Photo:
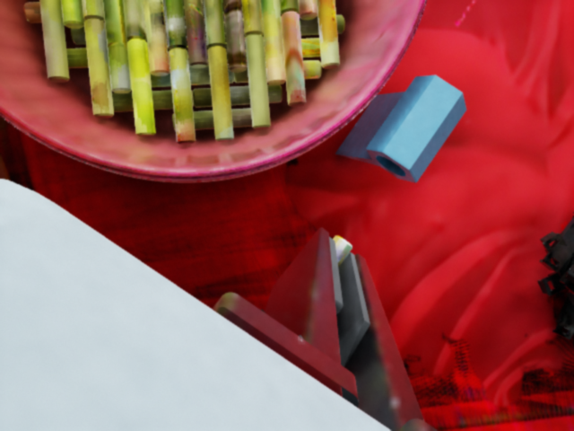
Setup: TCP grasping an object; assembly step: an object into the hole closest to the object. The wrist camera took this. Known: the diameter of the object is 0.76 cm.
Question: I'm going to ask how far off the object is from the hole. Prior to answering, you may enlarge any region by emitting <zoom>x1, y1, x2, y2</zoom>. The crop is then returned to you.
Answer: <zoom>330, 130, 460, 260</zoom>
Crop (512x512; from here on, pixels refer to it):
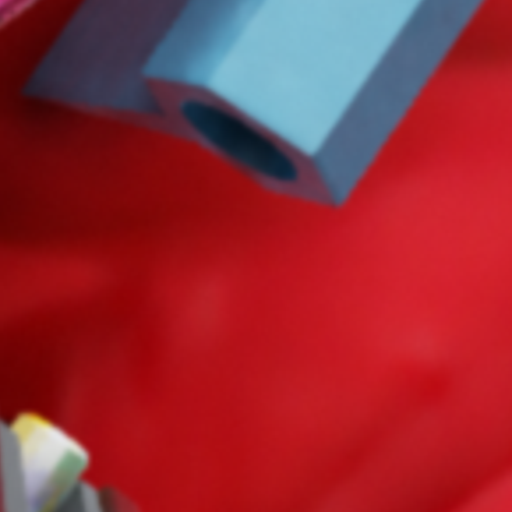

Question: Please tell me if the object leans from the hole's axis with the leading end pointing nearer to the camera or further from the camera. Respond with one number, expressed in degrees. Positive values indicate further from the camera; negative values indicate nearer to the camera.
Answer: -1.3
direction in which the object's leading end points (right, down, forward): [0.58, -0.81, 0.02]

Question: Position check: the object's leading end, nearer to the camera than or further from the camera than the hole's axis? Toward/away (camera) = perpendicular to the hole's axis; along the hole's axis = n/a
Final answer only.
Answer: nearer

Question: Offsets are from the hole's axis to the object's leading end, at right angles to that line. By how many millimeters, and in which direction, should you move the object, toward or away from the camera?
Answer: 2.7 mm away from the camera
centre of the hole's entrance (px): (238, 141)

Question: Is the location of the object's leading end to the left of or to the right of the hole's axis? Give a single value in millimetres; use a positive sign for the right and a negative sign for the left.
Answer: 1.7

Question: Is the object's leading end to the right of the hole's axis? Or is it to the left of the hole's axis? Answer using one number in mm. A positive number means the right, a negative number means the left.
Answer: 1.7
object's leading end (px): (58, 432)
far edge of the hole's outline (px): (229, 155)
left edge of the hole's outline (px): (180, 102)
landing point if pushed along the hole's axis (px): (257, 144)
